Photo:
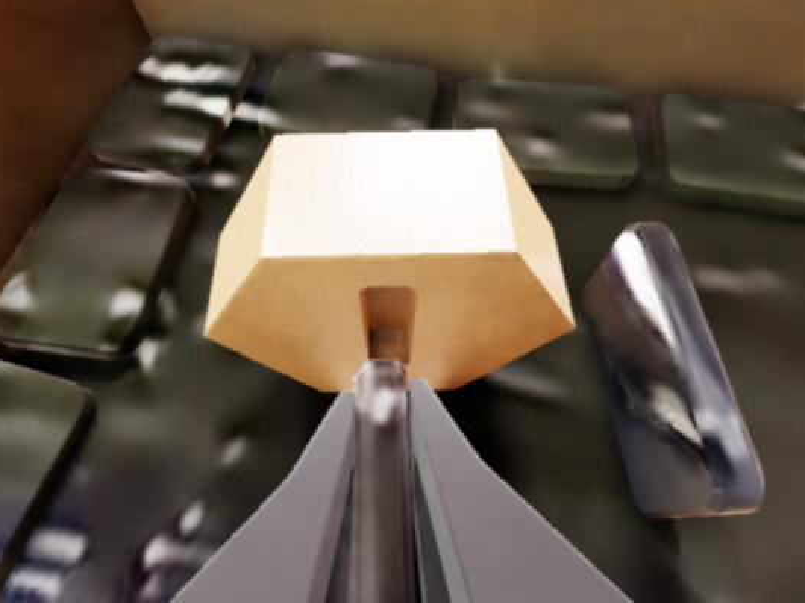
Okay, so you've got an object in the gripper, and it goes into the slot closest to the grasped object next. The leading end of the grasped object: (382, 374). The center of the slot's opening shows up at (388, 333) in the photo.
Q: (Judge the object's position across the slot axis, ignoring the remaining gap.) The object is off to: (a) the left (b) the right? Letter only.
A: a
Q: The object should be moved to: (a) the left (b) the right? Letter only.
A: b
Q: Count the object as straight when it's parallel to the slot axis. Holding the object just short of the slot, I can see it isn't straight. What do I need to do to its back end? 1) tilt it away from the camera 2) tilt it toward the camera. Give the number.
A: 2
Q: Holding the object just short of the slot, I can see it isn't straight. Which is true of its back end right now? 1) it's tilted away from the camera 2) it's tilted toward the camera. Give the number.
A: 1
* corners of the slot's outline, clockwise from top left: (358, 287), (419, 285), (409, 365), (368, 366)
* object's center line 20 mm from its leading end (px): (383, 455)
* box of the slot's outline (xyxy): [358, 285, 419, 366]
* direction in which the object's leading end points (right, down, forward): [-0.02, -0.91, 0.41]
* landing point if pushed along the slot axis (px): (381, 330)
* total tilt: 6.5 deg
